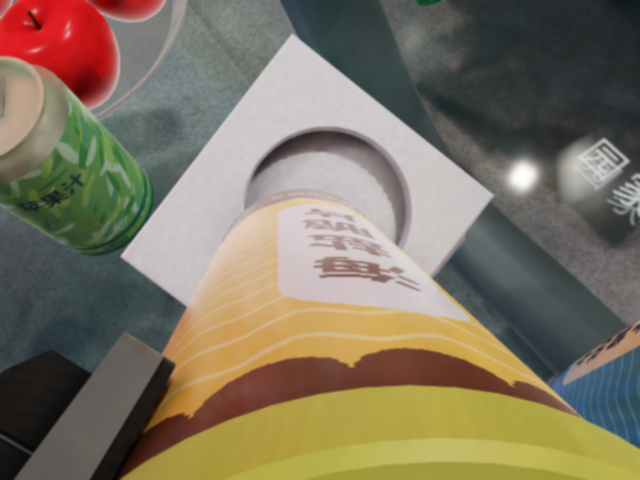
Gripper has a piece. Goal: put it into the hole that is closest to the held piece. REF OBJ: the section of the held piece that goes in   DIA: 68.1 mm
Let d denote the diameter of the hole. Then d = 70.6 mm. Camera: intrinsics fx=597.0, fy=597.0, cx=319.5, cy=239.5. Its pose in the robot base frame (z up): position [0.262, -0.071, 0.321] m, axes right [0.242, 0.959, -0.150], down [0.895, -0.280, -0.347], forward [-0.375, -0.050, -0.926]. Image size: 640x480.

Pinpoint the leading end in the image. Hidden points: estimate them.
(301, 273)
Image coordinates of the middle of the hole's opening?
(327, 212)
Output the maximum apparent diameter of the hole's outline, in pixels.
172 px
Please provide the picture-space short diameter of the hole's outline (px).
169 px
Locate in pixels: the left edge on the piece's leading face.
(215, 274)
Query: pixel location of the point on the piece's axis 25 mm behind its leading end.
(304, 289)
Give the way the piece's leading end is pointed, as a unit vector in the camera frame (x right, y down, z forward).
[-0.07, -0.17, 0.98]
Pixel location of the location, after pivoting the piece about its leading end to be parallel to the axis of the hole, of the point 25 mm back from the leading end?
(302, 281)
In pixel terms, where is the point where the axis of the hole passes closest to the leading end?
(328, 212)
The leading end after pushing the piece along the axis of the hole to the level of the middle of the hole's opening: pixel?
(301, 271)
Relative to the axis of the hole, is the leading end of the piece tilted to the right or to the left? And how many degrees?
Left, 1°
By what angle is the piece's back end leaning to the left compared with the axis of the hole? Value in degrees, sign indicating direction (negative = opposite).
-1
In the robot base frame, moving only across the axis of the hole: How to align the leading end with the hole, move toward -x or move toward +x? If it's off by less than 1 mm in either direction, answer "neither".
-x
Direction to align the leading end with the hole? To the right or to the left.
Right
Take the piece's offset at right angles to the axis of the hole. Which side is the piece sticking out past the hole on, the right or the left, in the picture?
left
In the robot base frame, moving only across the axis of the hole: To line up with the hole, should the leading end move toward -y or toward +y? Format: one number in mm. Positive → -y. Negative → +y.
-17.0
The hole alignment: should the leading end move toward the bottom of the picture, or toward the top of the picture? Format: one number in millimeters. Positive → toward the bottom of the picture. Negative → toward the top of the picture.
-24.3
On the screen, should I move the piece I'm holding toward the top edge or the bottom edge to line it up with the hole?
top
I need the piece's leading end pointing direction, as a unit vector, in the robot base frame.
[-0.54, -0.07, -0.84]
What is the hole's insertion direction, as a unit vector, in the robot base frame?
[-0.43, -0.08, -0.90]
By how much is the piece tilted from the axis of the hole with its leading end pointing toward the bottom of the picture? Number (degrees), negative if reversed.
-7
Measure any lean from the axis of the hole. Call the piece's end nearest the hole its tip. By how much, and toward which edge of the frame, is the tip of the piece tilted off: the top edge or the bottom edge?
7° toward the top edge
